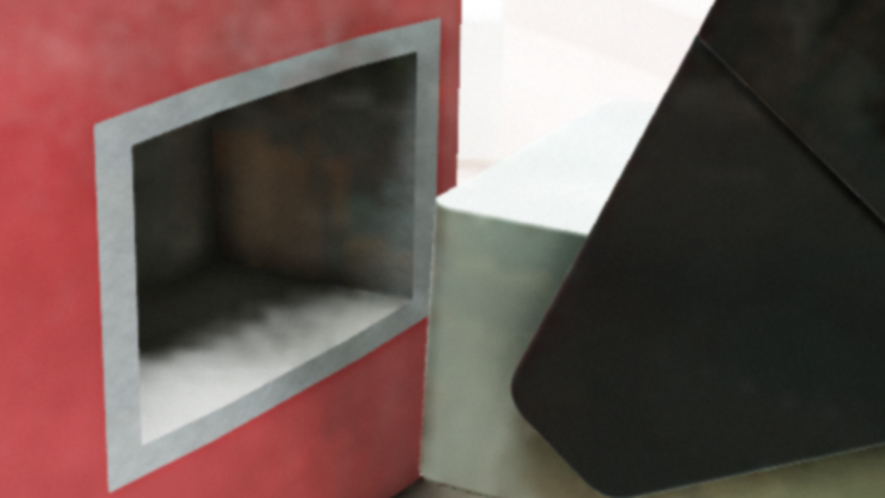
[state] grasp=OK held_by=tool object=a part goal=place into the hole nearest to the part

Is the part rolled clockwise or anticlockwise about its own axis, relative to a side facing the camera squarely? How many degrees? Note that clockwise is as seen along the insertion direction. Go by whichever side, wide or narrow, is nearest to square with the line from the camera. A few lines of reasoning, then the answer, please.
Across its leading end, its midline runs from x=510, y=392 to x=531, y=142
Square to the camera, that would run from x=493, y=400 to x=548, y=140
So it's rolled about 21° anticlockwise
=> Anticlockwise, 21 deg

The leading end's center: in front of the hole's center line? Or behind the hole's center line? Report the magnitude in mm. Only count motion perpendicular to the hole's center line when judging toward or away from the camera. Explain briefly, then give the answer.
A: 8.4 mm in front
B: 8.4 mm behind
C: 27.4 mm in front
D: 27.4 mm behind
Leading end at x=520, y=270, hole at x=290, y=233
Gap along the axis ≈ 16.8 mm
Pushed straight in, it lands at x=343, y=236
Its miss has a component of 53.3 px away from the viewer
Scale that way ≈ 6.32 px/mm
Offset = 53.3 / 6.32 = 8.4 mm
=> B

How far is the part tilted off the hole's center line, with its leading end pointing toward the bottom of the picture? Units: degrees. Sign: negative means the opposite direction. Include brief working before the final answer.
Leading end at x=520, y=270
10 mm back along its center line: x=638, y=295
If it were straight, that would be at x=635, y=292
The difference has a component of 1.7 px toward the bottom of the picture
At about 12.83 px/mm, that's 1.7 / 12.83 = 0.1 mm
Its rear end leans asin(0.1 / 10) = 1° that way, so its leading end points toward the top of the picture
=> -1

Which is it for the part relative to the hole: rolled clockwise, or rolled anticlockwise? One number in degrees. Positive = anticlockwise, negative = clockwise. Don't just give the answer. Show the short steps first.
Across its leading end, its midline runs from x=510, y=392 to x=531, y=142
Matched to the hole, that would run from x=510, y=392 to x=531, y=142
So it's rolled about 0°
=> 0

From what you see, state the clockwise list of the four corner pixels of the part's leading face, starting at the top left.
x=427, y=202, x=614, y=93, x=592, y=322, x=410, y=477

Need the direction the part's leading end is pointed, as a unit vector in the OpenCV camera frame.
[-0.89, -0.20, 0.41]

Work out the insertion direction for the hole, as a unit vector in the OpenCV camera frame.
[-0.85, -0.19, 0.50]

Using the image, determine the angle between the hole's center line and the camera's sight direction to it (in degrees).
58 deg

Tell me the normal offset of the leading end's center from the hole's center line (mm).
8.5 mm
